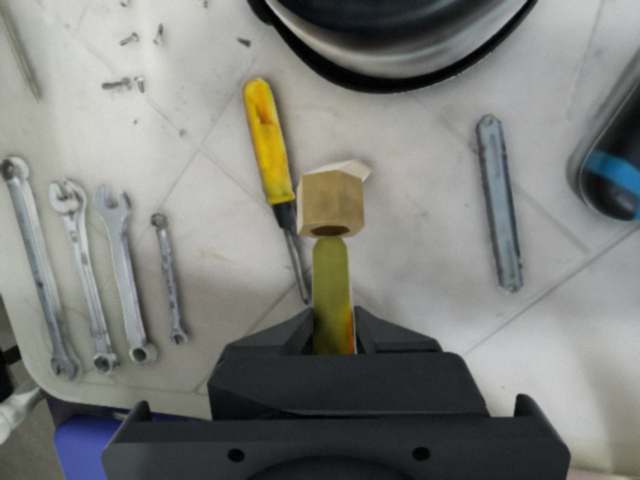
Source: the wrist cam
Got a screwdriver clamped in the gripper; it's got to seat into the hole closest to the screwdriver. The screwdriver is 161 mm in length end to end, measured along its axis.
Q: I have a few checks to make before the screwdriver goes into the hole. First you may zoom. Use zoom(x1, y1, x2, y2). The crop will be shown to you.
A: zoom(190, 190, 410, 410)
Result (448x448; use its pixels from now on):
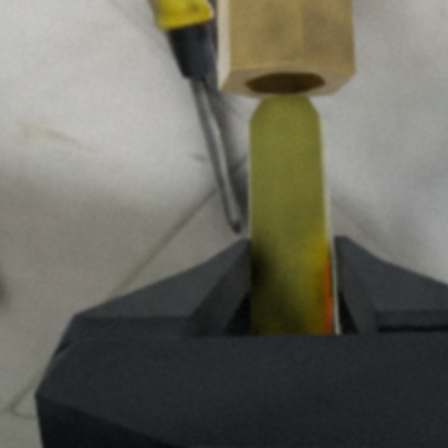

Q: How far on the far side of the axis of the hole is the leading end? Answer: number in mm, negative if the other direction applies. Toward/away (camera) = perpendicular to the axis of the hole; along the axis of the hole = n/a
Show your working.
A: Leading end at [285, 99], hole at [285, 83]
Gap along the axis ≈ 5.1 mm
Pushed straight in, it lands at [284, 80]
Its miss has a component of 2.7 px to the near side
Scale that way ≈ 1.08 px/mm
Offset = 2.7 / 1.08 = 2.5 mm
Answer: -2.5

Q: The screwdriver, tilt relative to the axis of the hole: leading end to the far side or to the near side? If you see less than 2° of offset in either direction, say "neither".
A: far side
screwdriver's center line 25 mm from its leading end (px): [288, 195]
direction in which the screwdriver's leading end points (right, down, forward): [-0.02, -0.94, 0.33]
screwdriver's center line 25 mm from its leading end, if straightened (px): [288, 196]
